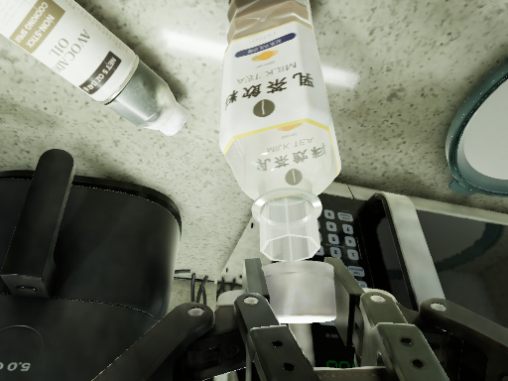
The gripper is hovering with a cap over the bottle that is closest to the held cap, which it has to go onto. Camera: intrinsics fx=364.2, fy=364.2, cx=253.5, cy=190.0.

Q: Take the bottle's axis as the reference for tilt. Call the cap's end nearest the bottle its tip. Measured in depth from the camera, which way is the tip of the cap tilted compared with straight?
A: Toward the camera
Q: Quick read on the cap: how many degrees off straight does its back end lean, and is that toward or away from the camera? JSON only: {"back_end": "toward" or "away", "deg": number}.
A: {"back_end": "away", "deg": 15.3}
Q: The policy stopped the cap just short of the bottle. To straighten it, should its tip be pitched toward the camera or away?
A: Its tip should be pitched away from the camera.
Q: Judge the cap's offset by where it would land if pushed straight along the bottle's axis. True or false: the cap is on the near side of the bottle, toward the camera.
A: False
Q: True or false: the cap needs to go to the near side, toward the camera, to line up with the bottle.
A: True
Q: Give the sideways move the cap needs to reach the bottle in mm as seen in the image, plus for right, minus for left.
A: -2.0 mm
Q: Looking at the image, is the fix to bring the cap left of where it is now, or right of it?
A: The fix is to bring it left.
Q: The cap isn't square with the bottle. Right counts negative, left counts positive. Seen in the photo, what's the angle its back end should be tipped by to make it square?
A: -1.9°
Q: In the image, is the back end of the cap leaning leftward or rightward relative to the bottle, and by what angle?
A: Leftward, 1.9°
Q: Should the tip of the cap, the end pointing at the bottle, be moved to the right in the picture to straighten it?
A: No
